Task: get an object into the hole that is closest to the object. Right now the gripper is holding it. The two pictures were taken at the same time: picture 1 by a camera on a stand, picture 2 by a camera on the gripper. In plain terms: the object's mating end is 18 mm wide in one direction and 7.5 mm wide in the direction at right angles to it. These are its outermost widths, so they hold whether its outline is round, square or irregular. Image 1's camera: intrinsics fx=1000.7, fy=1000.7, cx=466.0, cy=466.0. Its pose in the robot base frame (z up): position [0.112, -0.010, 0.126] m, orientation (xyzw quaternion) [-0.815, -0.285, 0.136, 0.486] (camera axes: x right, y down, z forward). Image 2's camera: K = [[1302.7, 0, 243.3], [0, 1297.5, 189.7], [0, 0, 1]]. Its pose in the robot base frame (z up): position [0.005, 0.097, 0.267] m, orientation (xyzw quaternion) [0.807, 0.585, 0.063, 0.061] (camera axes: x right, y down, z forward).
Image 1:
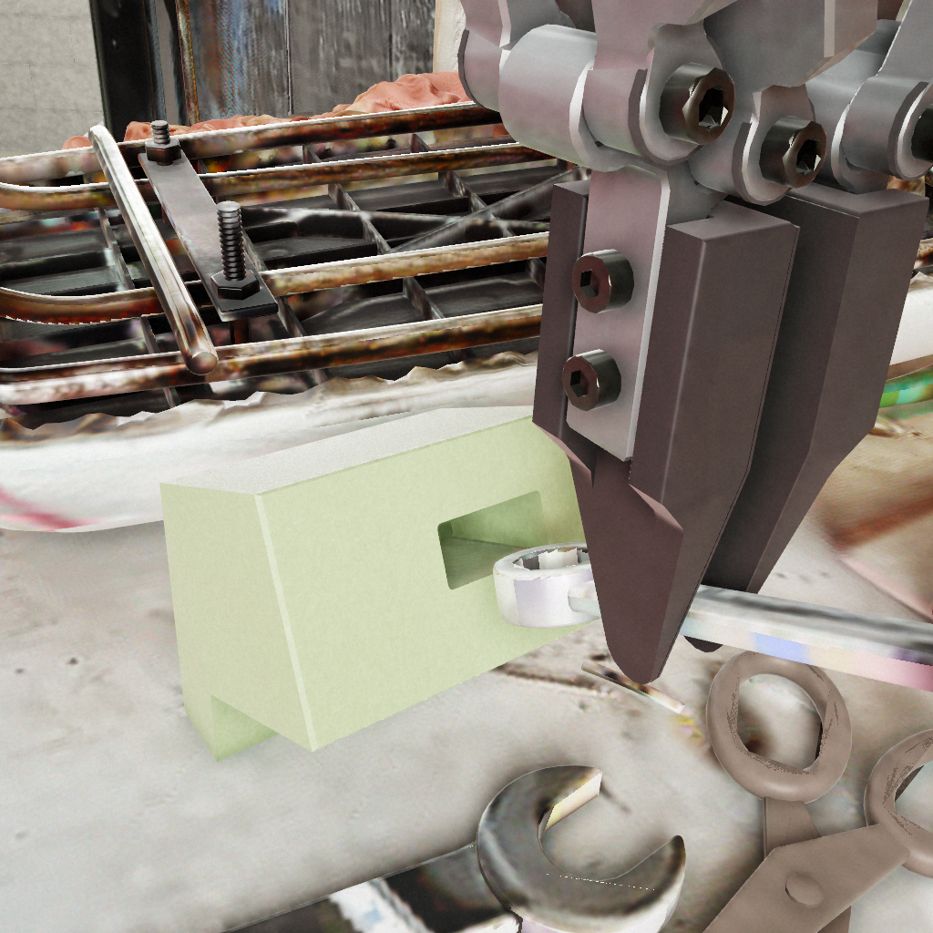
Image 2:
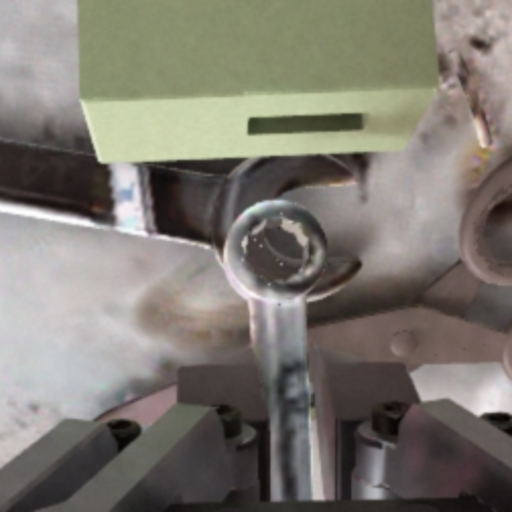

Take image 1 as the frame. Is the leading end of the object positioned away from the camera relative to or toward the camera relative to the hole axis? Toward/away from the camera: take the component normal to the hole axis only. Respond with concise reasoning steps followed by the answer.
Image 1: leading end at (519, 575), hole at (495, 538)
Image 2: leading end at (273, 203), hole at (307, 124)
Let g be the gap along the axis, d the offset away from image 1's camera, and s the offset downward in image 1
s ≈ 5.1 mm
In image 1 it looks 4.3 mm out along the axis: 0.61 g + 0.79 d - 0.02 s = 4.3
In image 2 it looks 13.8 mm out along the axis: 0.96 g + 0.14 d + 0.25 s = 13.8
Solving: g = 13.8 mm, d = -5.1 mm
Final answer: Toward

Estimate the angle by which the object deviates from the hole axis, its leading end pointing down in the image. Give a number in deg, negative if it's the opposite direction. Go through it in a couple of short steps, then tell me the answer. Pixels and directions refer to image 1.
Leading end at (519, 575)
50 mm back along its center line: (806, 628)
If it were straight, that would be at (806, 629)
The difference has a component of 1.1 px up in the image
At about 9.23 px/mm, that's 1.1 / 9.23 = 0.1 mm
Its rear end leans asin(0.1 / 50) = 0° that way
Final answer: 0

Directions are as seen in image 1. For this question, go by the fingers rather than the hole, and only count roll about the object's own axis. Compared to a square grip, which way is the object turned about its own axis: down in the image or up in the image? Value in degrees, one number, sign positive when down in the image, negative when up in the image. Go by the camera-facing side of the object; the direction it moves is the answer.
-3

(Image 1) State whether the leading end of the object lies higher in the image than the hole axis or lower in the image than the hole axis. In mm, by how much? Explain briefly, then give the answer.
Leading end at (519, 575), hole at (495, 538)
Gap along the axis ≈ 13.9 mm
Pushed straight in, it lands at (465, 565)
Its miss has a component of 31.3 px down in the image
Scale that way ≈ 6.17 px/mm
Offset = 31.3 / 6.17 = 5.1 mm
Final answer: Lower, 5.1 mm

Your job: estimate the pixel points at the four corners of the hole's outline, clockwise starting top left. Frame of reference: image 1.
(436, 524), (539, 489), (550, 551), (449, 591)

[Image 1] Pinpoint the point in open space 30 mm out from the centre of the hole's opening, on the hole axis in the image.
(625, 557)

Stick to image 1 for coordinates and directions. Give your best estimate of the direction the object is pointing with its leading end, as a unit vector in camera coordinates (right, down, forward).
[-0.58, -0.03, 0.81]

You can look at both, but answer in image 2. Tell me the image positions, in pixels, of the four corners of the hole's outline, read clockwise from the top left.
(248, 117), (371, 112), (363, 130), (246, 135)

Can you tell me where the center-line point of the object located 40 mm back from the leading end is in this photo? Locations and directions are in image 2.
(286, 430)

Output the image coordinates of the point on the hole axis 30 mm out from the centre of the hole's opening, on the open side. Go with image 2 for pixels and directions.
(318, 288)

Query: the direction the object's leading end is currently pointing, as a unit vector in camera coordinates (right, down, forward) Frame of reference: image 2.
[-0.05, -0.97, 0.24]

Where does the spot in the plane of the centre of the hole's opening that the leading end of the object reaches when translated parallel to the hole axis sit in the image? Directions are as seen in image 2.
(268, 129)

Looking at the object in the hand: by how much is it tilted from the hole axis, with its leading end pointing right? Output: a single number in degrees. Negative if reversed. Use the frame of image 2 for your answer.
0

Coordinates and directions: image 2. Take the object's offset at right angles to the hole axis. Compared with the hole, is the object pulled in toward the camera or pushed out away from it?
Pushed out

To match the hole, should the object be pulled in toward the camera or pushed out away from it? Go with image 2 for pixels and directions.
Pulled in
